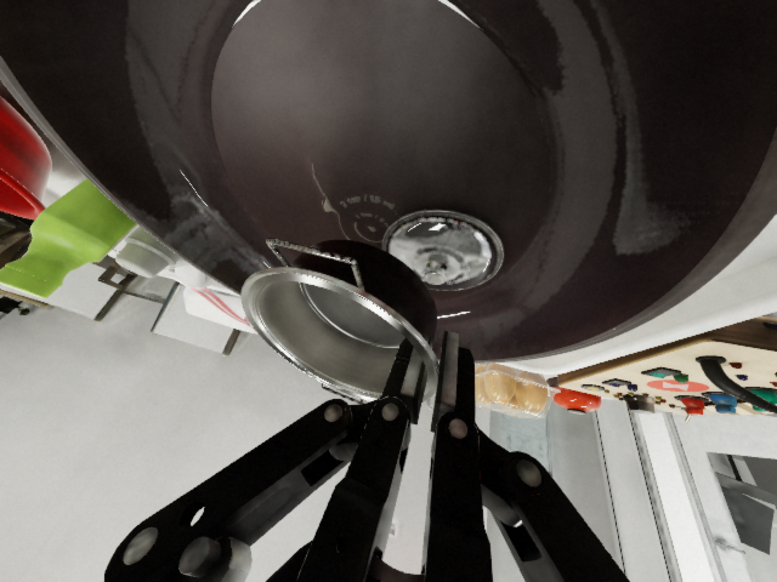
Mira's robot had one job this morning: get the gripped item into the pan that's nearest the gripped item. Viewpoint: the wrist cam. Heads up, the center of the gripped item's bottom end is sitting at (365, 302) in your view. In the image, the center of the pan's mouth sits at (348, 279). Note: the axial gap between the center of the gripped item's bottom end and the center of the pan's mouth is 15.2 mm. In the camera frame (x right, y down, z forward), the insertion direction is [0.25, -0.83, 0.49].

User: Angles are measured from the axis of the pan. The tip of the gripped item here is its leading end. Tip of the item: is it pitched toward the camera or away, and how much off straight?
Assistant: Away, 12°
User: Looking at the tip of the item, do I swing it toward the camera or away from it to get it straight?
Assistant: Toward
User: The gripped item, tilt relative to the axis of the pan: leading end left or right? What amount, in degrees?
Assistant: Right, 9 deg
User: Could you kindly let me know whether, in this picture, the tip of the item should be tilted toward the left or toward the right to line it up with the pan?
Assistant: The tip should be tilted toward the left.
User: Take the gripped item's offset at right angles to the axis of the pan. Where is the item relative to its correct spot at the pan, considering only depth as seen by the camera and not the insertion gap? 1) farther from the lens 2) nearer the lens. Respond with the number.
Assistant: 2
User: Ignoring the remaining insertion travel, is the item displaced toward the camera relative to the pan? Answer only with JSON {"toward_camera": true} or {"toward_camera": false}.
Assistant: {"toward_camera": true}
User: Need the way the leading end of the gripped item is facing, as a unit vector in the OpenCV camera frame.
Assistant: [0.33, -0.66, 0.67]
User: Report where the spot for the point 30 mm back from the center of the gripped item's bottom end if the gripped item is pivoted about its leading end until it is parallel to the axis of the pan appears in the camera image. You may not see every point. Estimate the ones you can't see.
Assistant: (347, 350)
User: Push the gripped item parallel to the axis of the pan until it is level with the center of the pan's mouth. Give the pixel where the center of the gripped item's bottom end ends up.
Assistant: (372, 281)
